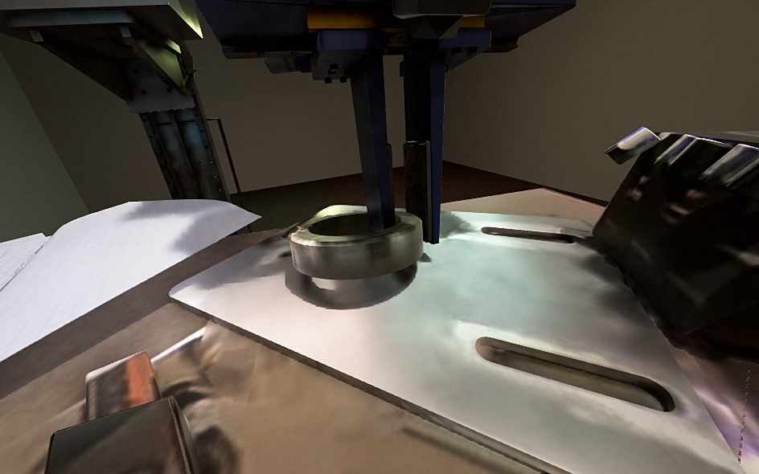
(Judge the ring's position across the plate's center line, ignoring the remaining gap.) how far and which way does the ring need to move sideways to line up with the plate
23.7 mm right

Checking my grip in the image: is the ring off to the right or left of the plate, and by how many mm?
Left, 23.7 mm

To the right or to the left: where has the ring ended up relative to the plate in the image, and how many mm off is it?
To the left, 23.7 mm

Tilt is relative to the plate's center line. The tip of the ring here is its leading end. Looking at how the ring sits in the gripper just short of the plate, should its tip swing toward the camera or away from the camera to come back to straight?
Its tip should swing 12° away from the camera.

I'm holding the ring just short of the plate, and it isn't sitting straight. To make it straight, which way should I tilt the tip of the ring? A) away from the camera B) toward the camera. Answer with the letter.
A

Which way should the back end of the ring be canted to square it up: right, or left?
It should be canted right.

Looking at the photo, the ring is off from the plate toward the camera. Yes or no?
Yes

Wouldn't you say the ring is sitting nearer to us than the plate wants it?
Yes

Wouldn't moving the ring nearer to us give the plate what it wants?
No
